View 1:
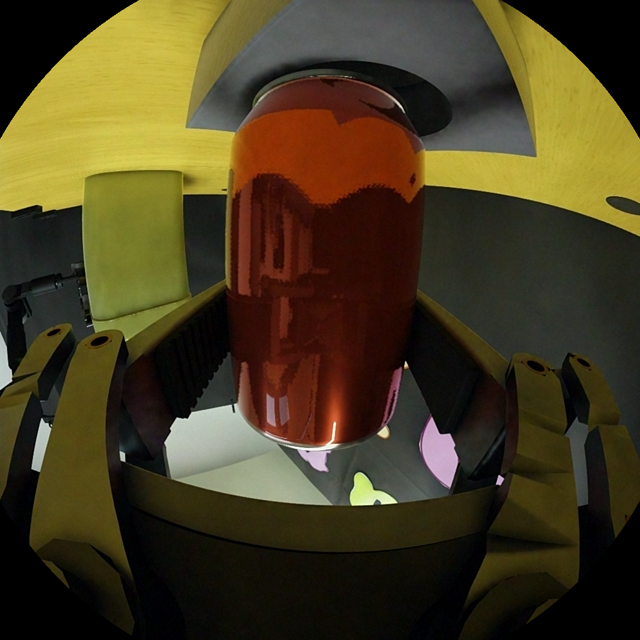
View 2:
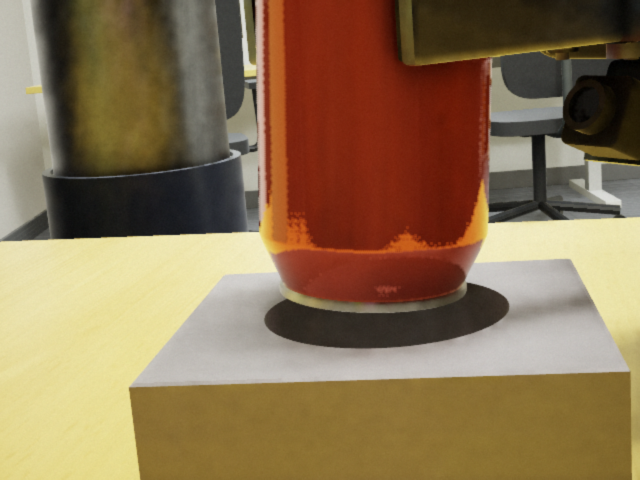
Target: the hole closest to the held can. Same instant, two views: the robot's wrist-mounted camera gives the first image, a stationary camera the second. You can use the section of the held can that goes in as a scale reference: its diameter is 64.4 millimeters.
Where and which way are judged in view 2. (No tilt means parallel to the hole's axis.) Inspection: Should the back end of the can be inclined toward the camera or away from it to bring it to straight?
The back end should be inclined 2° toward the camera.

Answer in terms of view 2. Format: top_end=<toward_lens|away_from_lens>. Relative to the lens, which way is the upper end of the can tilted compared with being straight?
top_end=away_from_lens

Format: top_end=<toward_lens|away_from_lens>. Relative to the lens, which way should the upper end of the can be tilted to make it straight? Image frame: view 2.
top_end=toward_lens

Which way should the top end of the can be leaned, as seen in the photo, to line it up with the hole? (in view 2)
Left

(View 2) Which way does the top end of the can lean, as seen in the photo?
Right

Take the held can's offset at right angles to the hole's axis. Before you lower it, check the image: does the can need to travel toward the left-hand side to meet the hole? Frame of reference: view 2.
No

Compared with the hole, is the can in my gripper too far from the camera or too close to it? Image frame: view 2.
It's too far from the camera.

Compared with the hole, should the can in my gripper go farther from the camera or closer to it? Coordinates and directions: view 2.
It should go closer to the camera.

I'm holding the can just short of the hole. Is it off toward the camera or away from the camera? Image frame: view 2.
It's off away from the camera.
